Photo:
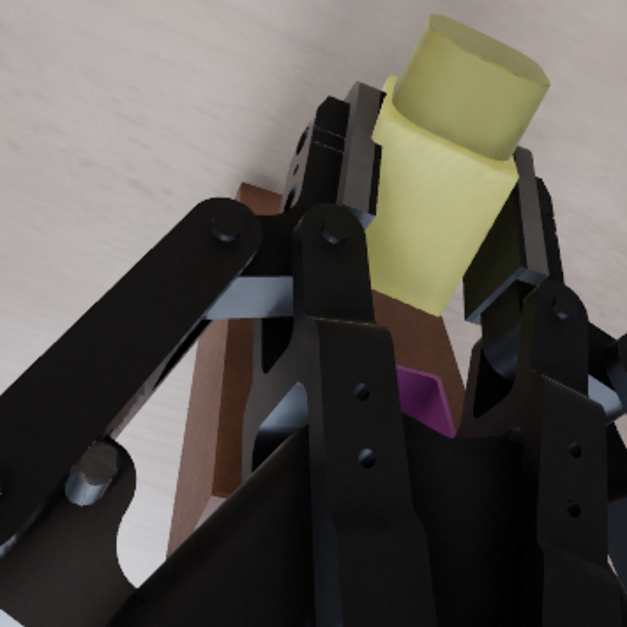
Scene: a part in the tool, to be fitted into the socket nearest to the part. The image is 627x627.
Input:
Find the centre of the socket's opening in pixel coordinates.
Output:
(392, 408)
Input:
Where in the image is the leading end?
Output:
(379, 255)
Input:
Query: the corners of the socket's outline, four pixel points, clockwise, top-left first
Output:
(330, 350), (436, 379), (461, 472), (339, 443)
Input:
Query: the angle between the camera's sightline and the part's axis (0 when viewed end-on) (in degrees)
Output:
62.8°
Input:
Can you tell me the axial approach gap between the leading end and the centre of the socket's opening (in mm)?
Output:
37 mm
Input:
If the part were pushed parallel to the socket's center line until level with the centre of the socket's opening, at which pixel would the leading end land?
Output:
(315, 378)
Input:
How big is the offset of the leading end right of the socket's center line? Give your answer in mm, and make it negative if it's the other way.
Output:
-20
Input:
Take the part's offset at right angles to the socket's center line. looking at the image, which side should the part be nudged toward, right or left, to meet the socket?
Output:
right
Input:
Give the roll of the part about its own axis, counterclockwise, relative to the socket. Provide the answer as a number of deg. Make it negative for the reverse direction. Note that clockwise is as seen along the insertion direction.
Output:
-10.9
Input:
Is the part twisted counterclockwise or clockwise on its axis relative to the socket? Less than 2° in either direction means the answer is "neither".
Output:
Clockwise
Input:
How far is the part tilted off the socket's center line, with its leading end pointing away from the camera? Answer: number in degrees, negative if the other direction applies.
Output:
0.5
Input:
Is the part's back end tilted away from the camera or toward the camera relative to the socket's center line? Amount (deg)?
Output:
Toward, 0.5°
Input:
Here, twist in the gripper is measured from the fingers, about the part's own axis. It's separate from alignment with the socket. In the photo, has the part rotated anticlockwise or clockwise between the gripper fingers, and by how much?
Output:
It has rotated 10.1° clockwise between the fingers.
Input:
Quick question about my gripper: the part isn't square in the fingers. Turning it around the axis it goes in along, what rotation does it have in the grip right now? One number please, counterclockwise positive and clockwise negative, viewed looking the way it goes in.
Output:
-10.1°
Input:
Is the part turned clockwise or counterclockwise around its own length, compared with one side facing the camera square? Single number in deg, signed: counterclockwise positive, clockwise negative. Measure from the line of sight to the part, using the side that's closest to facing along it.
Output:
10.5
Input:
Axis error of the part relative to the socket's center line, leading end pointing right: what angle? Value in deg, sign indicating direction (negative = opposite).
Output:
-0.2
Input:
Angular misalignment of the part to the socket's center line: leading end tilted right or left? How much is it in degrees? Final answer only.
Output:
Left, 0.2°
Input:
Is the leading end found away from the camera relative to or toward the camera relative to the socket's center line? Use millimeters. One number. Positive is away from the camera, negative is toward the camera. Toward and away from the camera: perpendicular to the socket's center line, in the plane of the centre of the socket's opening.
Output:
-5
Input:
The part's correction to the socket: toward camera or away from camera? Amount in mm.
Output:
Away from camera, 5 mm.
